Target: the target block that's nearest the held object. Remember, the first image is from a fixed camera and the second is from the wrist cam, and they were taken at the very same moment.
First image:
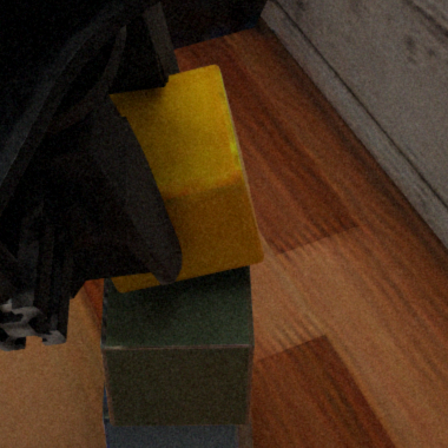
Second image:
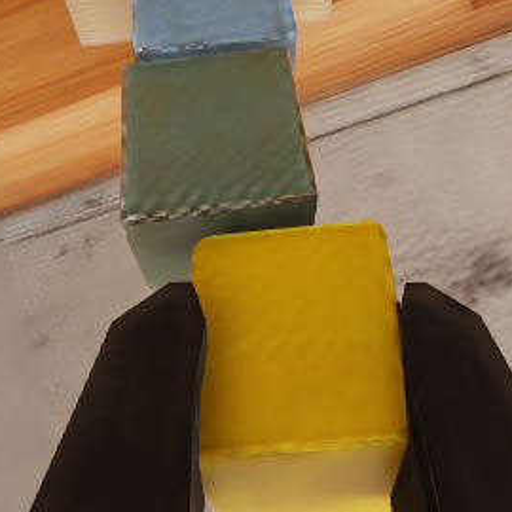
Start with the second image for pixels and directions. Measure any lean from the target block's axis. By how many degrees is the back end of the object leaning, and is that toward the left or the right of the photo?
7°, toward the left.
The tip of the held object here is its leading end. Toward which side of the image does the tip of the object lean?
Right
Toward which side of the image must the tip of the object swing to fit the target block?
Left
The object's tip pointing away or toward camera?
away
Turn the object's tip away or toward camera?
toward
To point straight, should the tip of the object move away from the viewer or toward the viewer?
toward
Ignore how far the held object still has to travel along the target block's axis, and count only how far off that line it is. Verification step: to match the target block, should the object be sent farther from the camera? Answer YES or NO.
NO
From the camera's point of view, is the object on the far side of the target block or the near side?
The far side
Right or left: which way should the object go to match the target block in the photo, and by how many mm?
Left, 11.1 mm
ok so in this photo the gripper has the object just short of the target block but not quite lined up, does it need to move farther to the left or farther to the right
farther to the left
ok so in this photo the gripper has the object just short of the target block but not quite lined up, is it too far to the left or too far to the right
too far to the right
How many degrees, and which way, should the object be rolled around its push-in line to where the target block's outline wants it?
7° clockwise.
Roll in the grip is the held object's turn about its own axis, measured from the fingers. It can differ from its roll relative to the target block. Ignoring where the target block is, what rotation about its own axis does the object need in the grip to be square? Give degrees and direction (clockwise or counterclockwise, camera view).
8° clockwise
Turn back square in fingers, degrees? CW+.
+8°
